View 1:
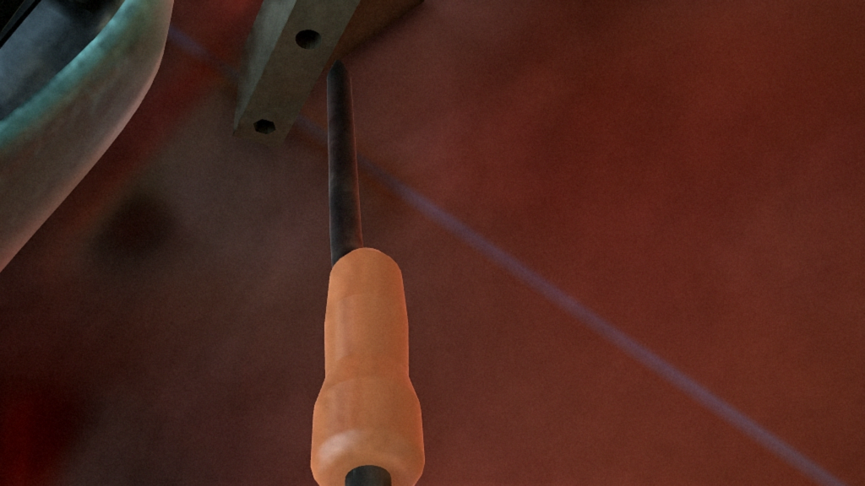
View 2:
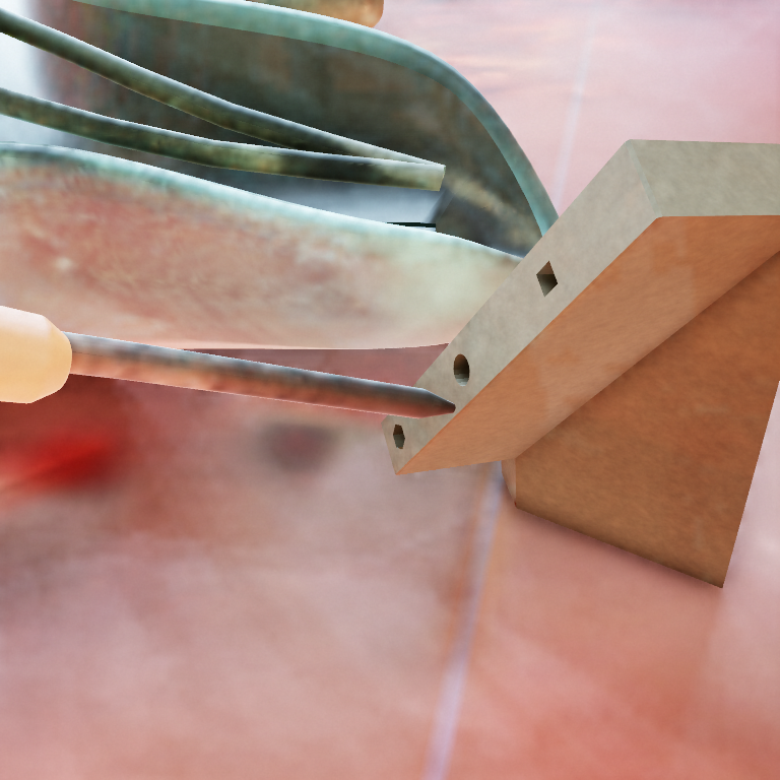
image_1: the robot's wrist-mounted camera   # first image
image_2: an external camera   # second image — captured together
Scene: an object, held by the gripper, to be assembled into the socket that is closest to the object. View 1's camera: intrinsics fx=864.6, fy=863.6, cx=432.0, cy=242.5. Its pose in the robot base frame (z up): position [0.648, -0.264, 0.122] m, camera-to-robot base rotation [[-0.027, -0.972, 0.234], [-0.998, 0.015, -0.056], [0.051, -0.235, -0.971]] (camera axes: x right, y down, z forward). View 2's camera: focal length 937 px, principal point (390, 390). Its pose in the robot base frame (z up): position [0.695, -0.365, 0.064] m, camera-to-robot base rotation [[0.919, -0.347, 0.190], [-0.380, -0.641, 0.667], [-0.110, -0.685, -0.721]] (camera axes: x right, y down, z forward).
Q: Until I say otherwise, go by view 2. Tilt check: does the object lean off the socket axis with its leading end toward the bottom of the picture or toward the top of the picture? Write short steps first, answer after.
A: Leading end at (452, 408)
50 mm back along its center line: (218, 371)
If it were straight, that would be at (190, 437)
The difference has a component of 62.3 px toward the top of the picture
At about 6.19 px/mm, that's 62.3 / 6.19 = 10.1 mm
Its tail end leans asin(10.1 / 50) = 12° that way, so its leading end points toward the bottom of the picture
Final answer: down
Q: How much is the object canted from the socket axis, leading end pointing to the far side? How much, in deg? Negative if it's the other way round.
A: +14
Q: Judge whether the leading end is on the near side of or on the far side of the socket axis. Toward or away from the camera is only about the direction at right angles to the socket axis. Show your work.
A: View 2: leading end at (452, 408), socket at (461, 370)
View 1: leading end at (338, 63), socket at (308, 39)
Let g be the gap along the axis, d the offset away from view 2's camera, and s the offset downward in view 2
s ≈ 7.1 mm
In view 2 it looks 2.4 mm out along the axis: 0.87 g + 0.5 d - 0.01 s = 2.4
In view 1 it looks 7.2 mm across the axis (right is positive): -0.65 d + 0.76 s = 7.2
Solving: g = 4.4 mm, d = -2.8 mm
Final answer: near side
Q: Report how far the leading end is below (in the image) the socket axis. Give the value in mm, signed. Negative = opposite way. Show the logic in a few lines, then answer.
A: Leading end at (452, 408), socket at (461, 370)
Gap along the axis ≈ 4.4 mm
Pushed straight in, it lands at (472, 406)
Its miss has a component of 36.9 px toward the bottom of the picture
Scale that way ≈ 5.18 px/mm
Offset = 36.9 / 5.18 = 7.1 mm
Final answer: +7.1
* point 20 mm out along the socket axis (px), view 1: (305, 102)
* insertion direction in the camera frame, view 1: [-0.04, -0.83, 0.55]
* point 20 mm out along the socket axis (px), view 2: (367, 378)
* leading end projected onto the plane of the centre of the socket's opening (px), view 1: (338, 50)
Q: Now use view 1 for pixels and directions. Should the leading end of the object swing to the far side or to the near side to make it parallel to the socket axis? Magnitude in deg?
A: 18° to the near side
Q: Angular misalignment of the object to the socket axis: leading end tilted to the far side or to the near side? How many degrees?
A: 18° to the far side
